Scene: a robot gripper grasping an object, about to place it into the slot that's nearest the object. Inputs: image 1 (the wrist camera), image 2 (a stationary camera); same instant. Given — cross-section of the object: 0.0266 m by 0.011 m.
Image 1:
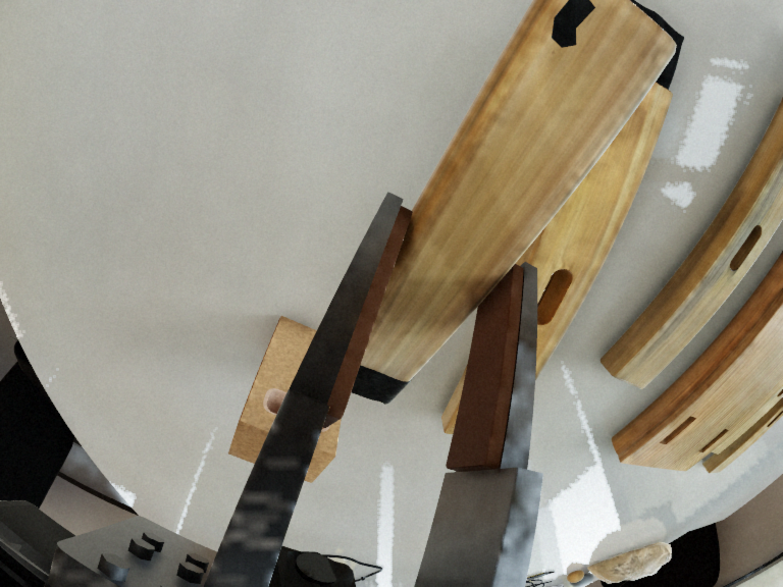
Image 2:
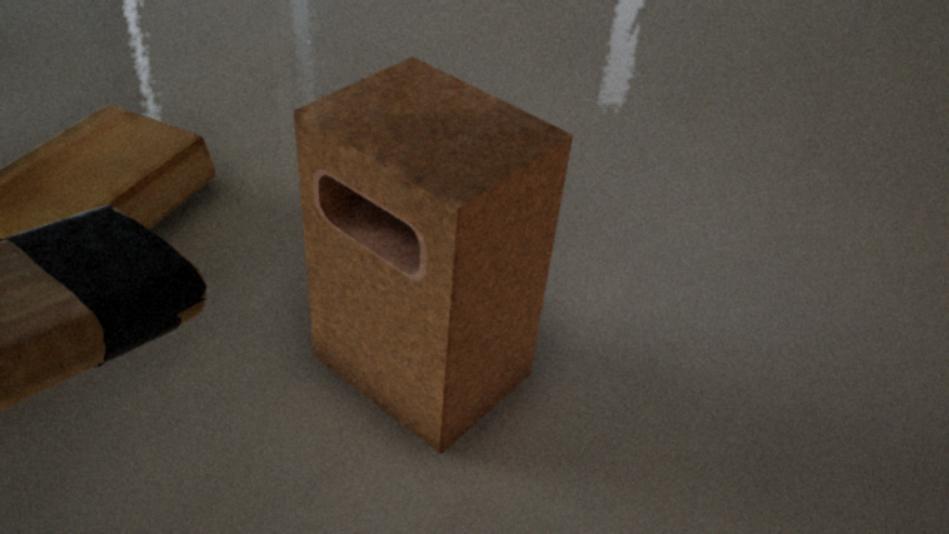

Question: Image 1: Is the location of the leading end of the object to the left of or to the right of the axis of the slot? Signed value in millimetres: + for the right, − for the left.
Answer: 14.3

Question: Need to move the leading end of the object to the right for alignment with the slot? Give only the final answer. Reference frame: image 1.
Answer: No

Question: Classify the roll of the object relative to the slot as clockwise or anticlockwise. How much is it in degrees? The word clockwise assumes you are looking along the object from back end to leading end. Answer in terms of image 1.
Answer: 3 degrees clockwise

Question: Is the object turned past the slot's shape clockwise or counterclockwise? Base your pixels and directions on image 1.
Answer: clockwise

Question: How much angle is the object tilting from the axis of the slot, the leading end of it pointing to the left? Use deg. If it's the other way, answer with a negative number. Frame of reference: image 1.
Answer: -1

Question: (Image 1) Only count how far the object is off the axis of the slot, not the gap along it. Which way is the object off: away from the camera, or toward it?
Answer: toward

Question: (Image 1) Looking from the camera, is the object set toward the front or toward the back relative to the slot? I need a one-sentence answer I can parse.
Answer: It is set toward the front.

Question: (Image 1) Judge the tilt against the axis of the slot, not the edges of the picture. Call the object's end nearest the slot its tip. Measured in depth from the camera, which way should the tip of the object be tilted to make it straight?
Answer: Toward the camera

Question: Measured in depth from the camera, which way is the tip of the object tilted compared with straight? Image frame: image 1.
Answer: Away from the camera
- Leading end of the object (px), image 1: (358, 383)
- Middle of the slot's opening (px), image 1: (298, 410)
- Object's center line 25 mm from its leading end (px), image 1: (385, 347)
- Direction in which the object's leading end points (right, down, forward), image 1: [-0.39, 0.63, 0.67]
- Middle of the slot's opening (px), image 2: (367, 224)
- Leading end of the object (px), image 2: (158, 257)
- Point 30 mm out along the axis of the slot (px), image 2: (238, 301)
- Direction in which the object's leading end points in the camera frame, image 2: [0.57, -0.35, 0.75]
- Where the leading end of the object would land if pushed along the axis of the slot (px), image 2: (318, 173)
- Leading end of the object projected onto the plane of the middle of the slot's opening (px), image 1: (325, 429)

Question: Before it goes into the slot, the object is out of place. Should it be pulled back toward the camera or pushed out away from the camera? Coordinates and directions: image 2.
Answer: Pulled back

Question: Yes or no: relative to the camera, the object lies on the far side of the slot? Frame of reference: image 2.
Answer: Yes
